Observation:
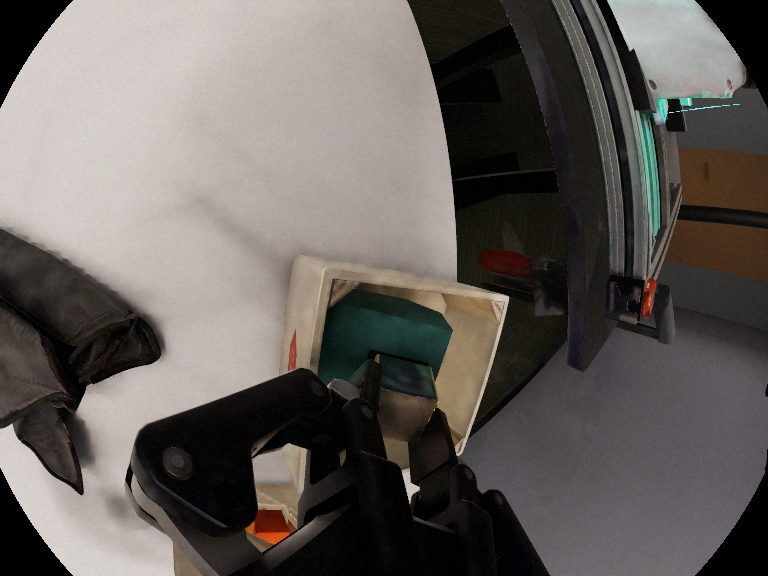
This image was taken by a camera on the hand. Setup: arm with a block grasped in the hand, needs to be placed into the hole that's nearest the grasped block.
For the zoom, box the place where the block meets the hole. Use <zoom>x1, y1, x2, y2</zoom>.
<zoom>310, 270, 450, 410</zoom>
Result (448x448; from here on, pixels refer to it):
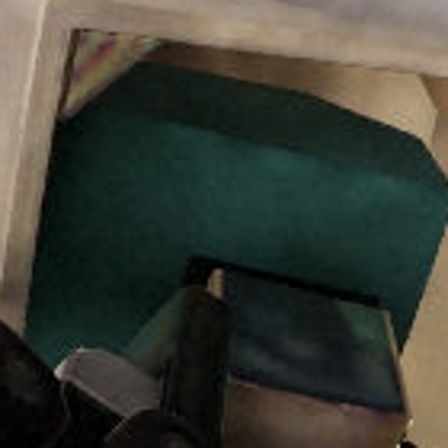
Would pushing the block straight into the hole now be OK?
No. Tilt the block's tail end 7 deg toward the viewer, pivoting on its leading end. Turn it 2 deg anticlockwise, as seen from its tail end. Move the block 2.3 mm to the left and 2.2 mm away from the viewer. Then guide it straight in.
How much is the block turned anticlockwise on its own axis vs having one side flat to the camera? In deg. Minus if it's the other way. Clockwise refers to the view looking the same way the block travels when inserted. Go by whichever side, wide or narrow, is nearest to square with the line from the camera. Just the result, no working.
-20
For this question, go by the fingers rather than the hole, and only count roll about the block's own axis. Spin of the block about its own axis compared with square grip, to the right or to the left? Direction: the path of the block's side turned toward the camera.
Left
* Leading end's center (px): (275, 360)
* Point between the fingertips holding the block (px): (275, 408)
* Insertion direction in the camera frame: [0.01, -0.18, 0.98]
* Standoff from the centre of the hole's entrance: 4.2 mm
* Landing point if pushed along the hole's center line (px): (274, 348)
